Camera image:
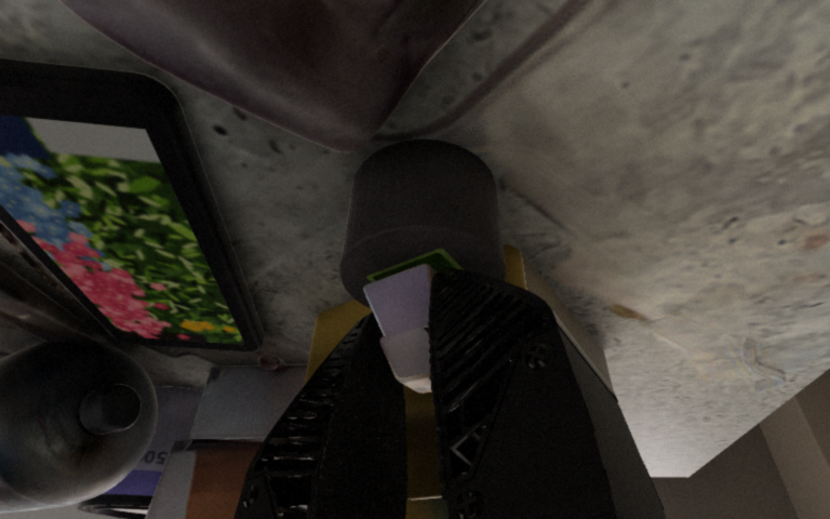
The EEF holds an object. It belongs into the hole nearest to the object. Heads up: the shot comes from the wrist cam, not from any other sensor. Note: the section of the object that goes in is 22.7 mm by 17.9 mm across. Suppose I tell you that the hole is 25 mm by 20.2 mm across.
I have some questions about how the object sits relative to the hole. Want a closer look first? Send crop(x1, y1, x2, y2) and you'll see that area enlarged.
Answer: crop(280, 180, 530, 430)
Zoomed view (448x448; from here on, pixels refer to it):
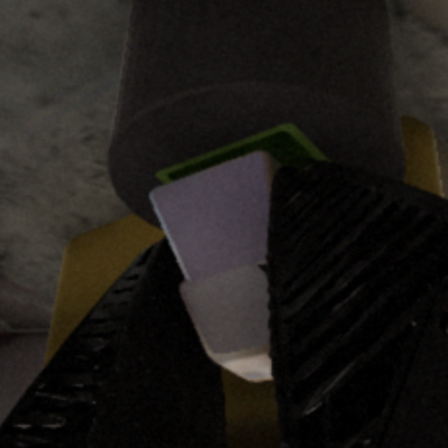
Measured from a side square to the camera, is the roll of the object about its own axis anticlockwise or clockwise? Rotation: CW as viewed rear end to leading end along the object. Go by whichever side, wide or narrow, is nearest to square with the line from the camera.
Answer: Anticlockwise
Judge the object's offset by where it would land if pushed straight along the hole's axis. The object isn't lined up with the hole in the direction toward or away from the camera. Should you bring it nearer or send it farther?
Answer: Farther
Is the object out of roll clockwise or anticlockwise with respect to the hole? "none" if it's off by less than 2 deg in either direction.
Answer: Clockwise
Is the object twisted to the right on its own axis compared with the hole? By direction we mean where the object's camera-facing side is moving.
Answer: Yes
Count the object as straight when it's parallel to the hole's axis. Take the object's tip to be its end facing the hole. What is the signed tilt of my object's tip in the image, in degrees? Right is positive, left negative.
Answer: -7°
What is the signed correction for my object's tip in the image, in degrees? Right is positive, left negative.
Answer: 7°
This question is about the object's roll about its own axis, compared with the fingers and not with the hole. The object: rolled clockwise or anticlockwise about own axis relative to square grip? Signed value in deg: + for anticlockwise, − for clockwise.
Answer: -7
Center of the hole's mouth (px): (255, 180)
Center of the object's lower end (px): (231, 190)
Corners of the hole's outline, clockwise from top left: (164, 174), (285, 129), (344, 187), (229, 224)
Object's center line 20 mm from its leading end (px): (241, 299)
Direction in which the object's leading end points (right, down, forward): [-0.09, -0.81, 0.58]
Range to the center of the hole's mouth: 14.2 cm
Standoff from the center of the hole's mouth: 4.8 mm
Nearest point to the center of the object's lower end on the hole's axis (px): (254, 204)
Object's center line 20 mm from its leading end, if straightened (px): (226, 298)
